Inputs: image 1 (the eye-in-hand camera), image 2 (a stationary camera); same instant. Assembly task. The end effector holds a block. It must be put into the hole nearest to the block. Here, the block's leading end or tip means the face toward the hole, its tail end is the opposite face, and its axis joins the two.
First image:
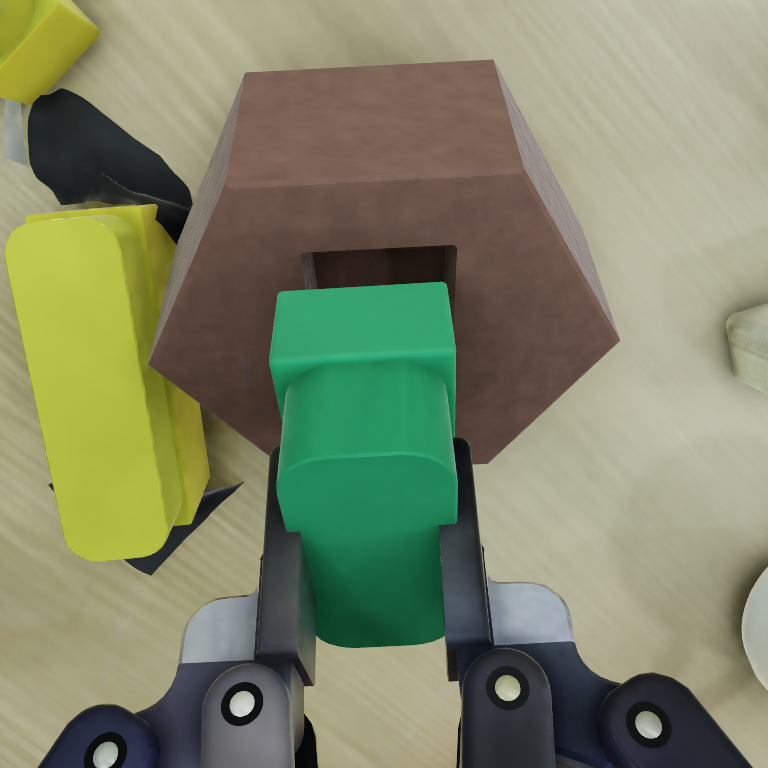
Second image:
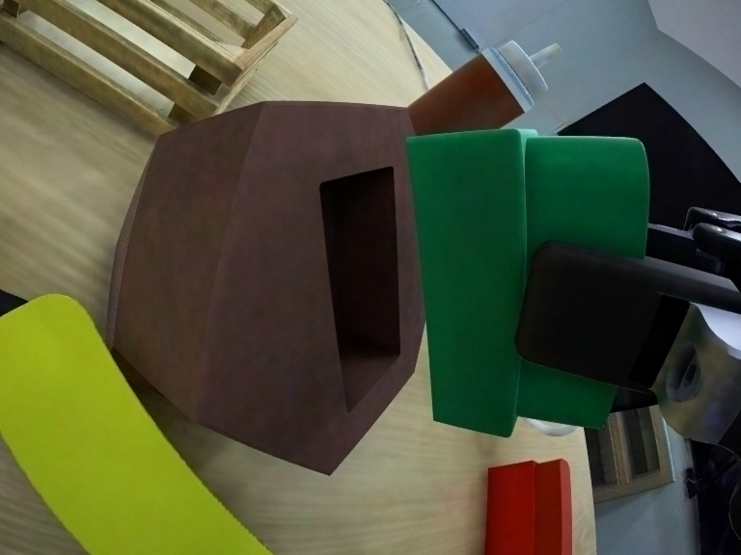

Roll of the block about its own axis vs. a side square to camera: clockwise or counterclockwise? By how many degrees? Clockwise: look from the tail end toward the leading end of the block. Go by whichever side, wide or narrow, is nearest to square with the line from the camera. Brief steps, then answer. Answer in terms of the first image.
Across its leading end, its midline runs from [299, 410] to [446, 402]
Square to the camera, that would run from [299, 407] to [446, 405]
So it's rolled about 3° counterclockwise
=> counterclockwise, 3°
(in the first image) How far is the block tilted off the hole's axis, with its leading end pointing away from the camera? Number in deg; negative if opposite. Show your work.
If it were straight, the block would be seen about 51° from end-on
It's seen about 46° from end-on
Its tail end leans 51 - 46 = 5° towards the camera, so its leading end points away from the camera
=> 5
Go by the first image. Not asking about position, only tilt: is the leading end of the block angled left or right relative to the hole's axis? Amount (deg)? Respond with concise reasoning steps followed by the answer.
Leading end at [373, 406]
30 mm back along its center line: [375, 524]
If it were straight, that would be at [377, 532]
The difference has a component of 1.6 px left
At about 5.44 px/mm, that's 1.6 / 5.44 = 0.3 mm
Its tail end leans asin(0.3 / 30) = 1° that way, so its leading end points right
=> right, 1°
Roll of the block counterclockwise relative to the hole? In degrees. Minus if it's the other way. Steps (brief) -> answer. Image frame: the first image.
Across its leading end, its midline runs from [299, 410] to [446, 402]
Matched to the hole, that would run from [299, 409] to [446, 403]
So it's rolled about 1° counterclockwise
=> 1
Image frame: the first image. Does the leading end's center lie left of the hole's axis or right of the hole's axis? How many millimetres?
left, 2.9 mm
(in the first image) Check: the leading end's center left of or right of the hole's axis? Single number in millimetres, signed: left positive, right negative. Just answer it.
2.9
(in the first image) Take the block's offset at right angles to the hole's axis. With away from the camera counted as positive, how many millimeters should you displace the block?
9.8 mm
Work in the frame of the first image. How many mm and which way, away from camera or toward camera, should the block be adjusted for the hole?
9.8 mm away from the camera.
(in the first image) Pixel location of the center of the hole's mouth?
[383, 354]
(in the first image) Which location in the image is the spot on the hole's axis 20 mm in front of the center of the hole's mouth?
[387, 419]
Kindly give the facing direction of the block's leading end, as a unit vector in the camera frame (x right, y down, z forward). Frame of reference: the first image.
[-0.02, -0.70, 0.72]
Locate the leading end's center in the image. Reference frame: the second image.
[452, 276]
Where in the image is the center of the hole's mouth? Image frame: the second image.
[370, 291]
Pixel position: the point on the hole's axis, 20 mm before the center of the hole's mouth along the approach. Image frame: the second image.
[438, 305]
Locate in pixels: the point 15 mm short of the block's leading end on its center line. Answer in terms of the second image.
[516, 281]
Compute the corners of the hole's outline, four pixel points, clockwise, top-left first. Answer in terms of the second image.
[318, 183], [393, 165], [400, 355], [347, 414]
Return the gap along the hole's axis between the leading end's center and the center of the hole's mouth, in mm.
24.2 mm
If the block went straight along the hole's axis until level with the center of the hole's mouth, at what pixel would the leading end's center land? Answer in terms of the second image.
[362, 261]
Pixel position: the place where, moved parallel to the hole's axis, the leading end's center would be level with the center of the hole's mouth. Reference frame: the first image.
[370, 326]
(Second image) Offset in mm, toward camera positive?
7.0 mm
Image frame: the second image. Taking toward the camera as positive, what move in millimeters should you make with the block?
-7.0 mm
